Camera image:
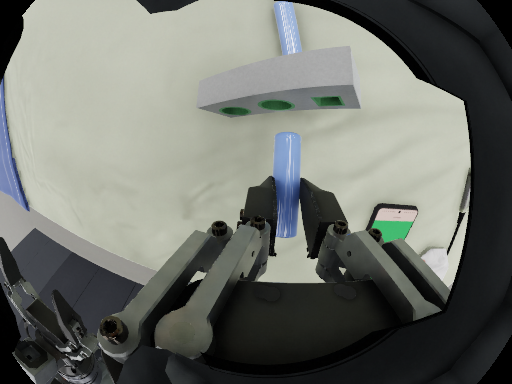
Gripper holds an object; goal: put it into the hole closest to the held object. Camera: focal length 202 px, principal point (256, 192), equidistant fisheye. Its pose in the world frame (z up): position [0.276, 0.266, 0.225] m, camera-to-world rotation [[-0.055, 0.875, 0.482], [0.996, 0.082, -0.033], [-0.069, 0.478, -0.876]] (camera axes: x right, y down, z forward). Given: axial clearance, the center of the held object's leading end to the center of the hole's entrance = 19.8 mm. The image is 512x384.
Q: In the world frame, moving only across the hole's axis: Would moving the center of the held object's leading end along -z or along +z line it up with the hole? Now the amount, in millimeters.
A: Hard to tell from this view: somewhere between 1.0 mm -z and 9.0 mm +z. A closer look or another angle would help.
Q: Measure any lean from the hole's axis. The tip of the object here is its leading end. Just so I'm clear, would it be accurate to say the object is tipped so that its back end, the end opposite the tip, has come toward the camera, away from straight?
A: Yes
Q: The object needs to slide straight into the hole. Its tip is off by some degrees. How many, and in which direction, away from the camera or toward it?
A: 10 degrees, away from the camera.
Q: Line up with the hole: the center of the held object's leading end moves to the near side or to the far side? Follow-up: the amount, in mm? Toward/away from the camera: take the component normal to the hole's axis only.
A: Can't tell exactly from this view: somewhere between 5.0 mm to the near side and 5.0 mm to the far side. I'd look again from closer, or from another side.
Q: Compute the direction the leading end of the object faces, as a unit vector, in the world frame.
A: [-0.85, -0.02, -0.52]
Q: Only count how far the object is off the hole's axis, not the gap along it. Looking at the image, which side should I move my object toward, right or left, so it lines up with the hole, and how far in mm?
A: Left, 8.4 mm
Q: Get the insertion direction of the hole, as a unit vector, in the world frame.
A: [-0.93, -0.03, -0.36]
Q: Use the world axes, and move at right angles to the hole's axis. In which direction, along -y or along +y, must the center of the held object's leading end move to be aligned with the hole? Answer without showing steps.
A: -y
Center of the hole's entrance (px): (276, 105)
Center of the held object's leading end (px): (287, 135)
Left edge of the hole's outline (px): (261, 105)
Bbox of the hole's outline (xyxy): [261, 100, 291, 109]
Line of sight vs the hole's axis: 73°
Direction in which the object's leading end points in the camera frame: [0.06, -1.00, 0.04]
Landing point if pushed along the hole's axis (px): (288, 107)
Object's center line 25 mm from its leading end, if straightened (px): (285, 173)
